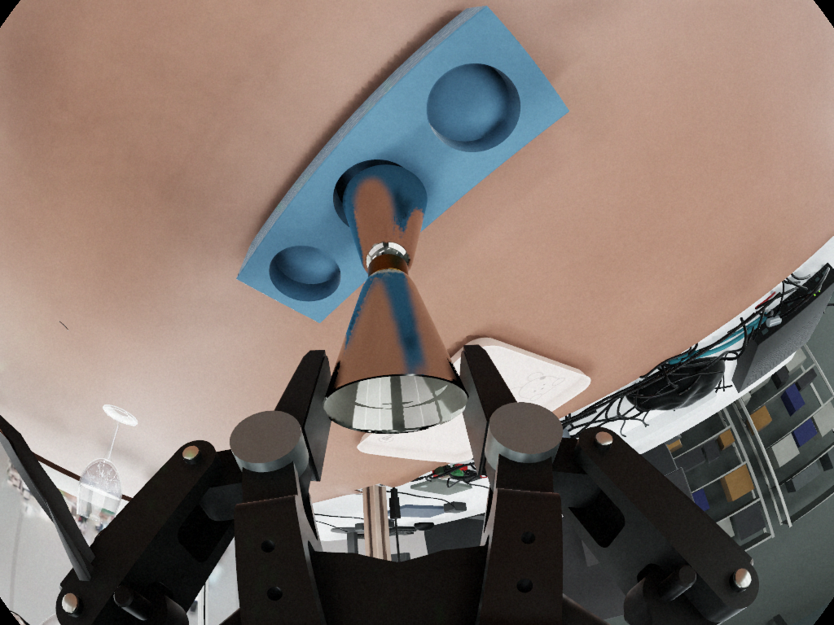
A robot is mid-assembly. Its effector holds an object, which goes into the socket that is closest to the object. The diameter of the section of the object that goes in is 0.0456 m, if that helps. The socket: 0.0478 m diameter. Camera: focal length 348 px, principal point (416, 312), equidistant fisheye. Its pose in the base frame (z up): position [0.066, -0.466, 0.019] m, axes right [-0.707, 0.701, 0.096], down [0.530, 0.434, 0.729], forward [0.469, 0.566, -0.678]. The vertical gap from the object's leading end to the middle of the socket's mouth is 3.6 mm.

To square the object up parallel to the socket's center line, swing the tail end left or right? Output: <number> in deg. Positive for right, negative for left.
0
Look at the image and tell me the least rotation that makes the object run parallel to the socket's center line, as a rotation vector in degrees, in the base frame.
[3, -3, 0]
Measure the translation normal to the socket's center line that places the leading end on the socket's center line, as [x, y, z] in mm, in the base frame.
[3.3, -3.2, 0.0]
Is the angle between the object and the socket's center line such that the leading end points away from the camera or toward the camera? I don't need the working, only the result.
Toward
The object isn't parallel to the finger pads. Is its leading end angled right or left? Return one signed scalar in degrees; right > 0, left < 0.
-2
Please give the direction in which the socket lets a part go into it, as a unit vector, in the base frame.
[0.00, 0.00, -1.00]
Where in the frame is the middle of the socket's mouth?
(376, 199)
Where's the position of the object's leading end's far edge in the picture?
(385, 234)
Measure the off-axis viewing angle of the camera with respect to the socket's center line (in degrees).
28°
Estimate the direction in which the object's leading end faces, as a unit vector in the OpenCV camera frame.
[-0.09, -0.77, 0.63]
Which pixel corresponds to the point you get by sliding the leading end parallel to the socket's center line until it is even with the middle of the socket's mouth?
(384, 198)
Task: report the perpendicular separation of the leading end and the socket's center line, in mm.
5 mm
